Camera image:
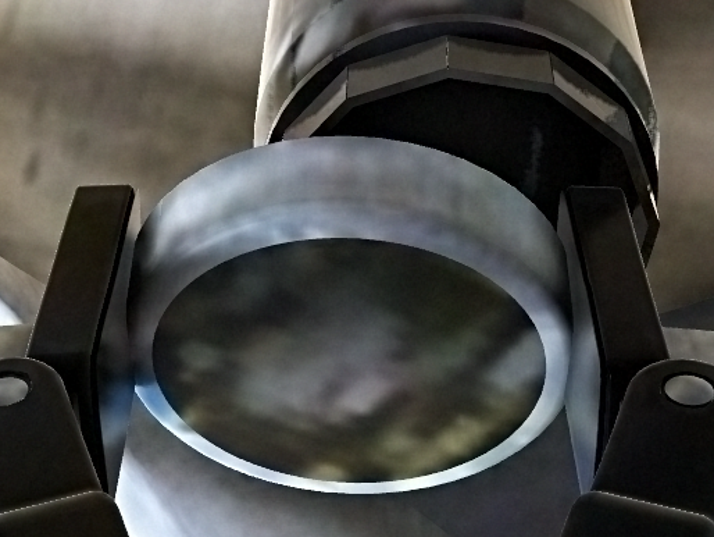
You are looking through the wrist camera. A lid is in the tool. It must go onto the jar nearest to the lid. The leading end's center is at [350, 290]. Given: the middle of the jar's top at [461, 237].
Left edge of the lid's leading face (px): [127, 288]
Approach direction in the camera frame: [0.03, -0.52, 0.85]
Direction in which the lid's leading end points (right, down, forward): [0.04, -0.69, 0.72]
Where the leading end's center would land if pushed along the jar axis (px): [351, 259]
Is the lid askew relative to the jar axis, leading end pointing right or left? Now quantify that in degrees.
Right, 1°
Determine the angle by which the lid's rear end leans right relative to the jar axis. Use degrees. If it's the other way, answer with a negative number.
-1
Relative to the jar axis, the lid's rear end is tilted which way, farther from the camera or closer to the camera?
Farther
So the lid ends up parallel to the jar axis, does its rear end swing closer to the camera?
Yes
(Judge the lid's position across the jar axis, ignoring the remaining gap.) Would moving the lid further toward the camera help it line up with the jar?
Yes
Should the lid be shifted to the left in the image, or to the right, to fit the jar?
It should be shifted to the right.
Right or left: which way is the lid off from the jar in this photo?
It's off to the left.
